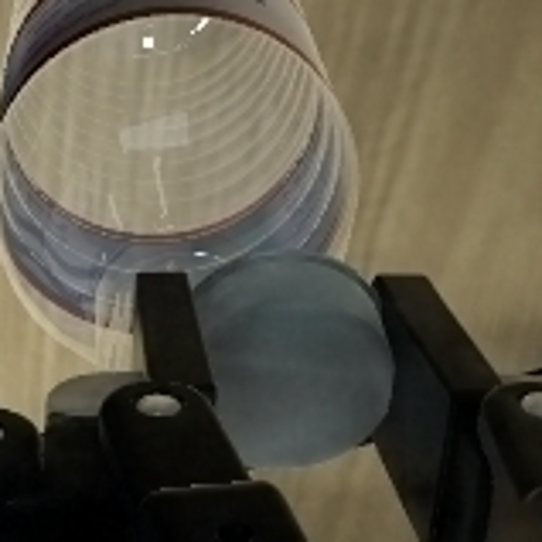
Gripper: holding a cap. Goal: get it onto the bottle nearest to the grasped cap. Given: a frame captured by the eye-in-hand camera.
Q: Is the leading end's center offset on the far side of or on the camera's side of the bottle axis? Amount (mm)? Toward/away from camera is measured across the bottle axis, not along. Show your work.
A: Leading end at (276, 340), bottle at (185, 359)
Gap along the axis ≈ 2.5 mm
Pushed straight on, it lands at (274, 330)
Its miss has a component of 15.5 px towards the camera
Scale that way ≈ 5.81 px/mm
Offset = 15.5 / 5.81 = 2.7 mm
Answer: 2.7 mm to the camera's side
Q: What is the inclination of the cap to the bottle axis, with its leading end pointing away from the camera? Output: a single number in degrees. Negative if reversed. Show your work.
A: If it were straight, the cap would be seen about 36° from end-on
It's seen about 35° from end-on
Its back end leans 36 - 35 = 1° towards the camera, so its leading end points away from the camera
Answer: 1
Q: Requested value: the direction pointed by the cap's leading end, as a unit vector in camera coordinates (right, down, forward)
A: [0.05, -0.56, 0.83]
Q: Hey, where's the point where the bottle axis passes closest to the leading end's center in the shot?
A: (186, 369)
